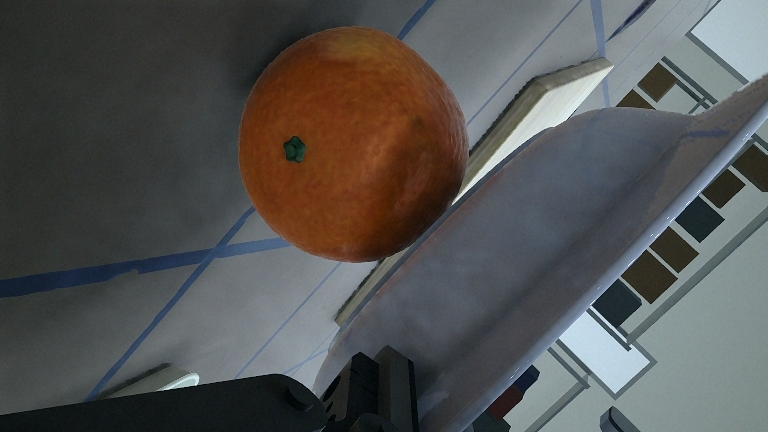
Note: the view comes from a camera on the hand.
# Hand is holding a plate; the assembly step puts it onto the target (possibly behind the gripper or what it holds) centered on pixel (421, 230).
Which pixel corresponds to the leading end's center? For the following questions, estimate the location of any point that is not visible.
[442, 243]
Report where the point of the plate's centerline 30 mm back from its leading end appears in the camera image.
[508, 308]
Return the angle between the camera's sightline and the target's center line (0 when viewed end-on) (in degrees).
82°
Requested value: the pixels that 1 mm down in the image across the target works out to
3.0
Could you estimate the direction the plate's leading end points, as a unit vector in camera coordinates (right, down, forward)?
[-0.69, -0.70, 0.18]
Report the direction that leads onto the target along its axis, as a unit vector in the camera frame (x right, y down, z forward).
[-0.69, -0.70, 0.19]
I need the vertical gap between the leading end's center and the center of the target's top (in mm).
8.1 mm
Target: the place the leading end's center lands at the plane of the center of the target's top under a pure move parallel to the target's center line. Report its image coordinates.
[425, 225]
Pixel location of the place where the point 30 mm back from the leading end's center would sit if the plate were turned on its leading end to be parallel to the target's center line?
[508, 308]
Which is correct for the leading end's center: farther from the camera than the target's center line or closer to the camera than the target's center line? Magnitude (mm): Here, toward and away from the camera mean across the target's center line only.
Hard to tell from this view: somewhere between 5.0 mm closer and 5.0 mm farther. A closer look or another angle would help.
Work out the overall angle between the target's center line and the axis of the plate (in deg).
0°
